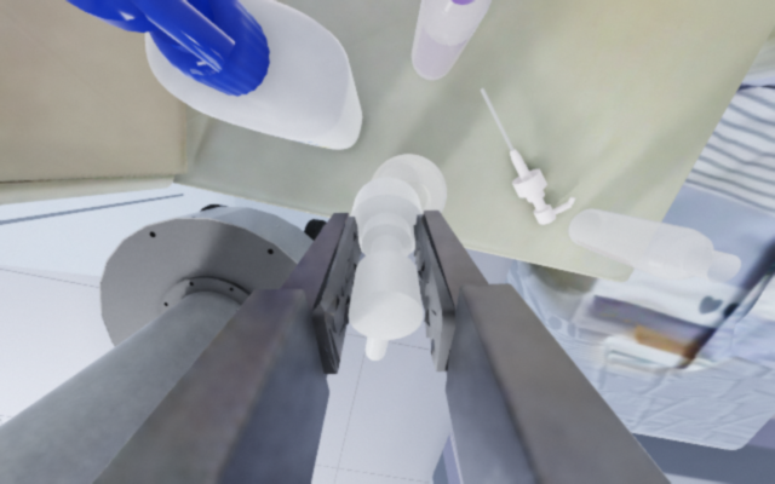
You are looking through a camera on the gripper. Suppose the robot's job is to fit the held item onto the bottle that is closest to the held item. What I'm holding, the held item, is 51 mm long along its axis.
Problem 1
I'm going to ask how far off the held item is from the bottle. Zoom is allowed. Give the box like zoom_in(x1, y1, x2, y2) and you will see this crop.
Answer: zoom_in(230, 160, 510, 440)
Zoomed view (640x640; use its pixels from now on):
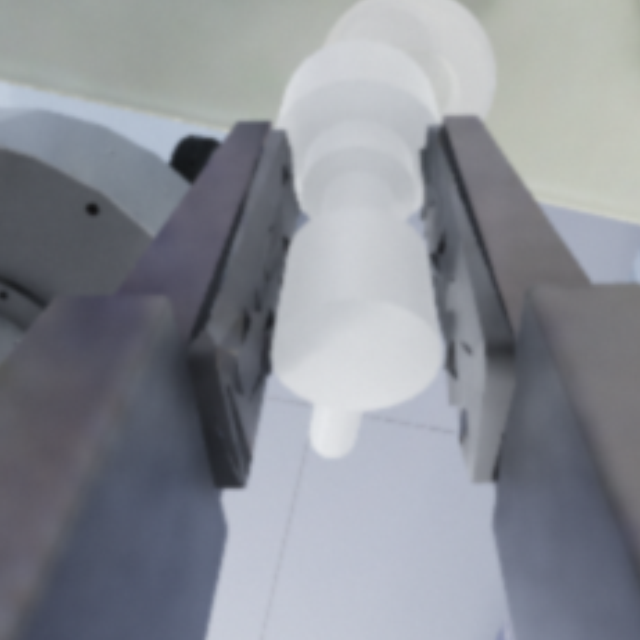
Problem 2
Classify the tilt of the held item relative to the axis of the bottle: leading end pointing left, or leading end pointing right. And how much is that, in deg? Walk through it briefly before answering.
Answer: Leading end at (359,111)
50 mm back along its center line: (351,367)
If it were straight, that would be at (354,214)
The difference has a component of 4.2 px left
At about 11.5 px/mm, that's 4.2 / 11.5 = 0.4 mm
Its back end leans asin(0.4 / 50) = 0° that way
Answer: 0°
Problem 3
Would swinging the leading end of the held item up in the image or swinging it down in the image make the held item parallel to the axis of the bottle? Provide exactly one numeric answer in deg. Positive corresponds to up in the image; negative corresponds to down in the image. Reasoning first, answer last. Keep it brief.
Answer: Leading end at (359,111)
50 mm back along its center line: (351,367)
If it were straight, that would be at (354,214)
The difference has a component of 167.1 px down in the image
At about 10.28 px/mm, that's 167.1 / 10.28 = 16.3 mm
Its back end leans asin(16.3 / 50) = 19° that way, so its leading end points up in the image
Answer: -19
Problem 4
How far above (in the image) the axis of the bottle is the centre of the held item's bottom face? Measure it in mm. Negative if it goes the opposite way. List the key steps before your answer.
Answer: Leading end at (359,111), bottle at (410,87)
Gap along the axis ≈ 39.4 mm
Pushed straight on, it lands at (361,83)
Its miss has a component of 3.8 px up in the image
Scale that way ≈ 4.32 px/mm
Offset = 3.8 / 4.32 = 0.9 mm
Answer: +0.9
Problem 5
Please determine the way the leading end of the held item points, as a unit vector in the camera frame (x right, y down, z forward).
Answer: [0.01, -0.59, 0.81]
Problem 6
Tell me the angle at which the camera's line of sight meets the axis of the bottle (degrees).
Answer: 8
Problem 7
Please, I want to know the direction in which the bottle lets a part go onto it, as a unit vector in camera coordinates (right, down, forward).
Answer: [0.01, -0.29, 0.96]
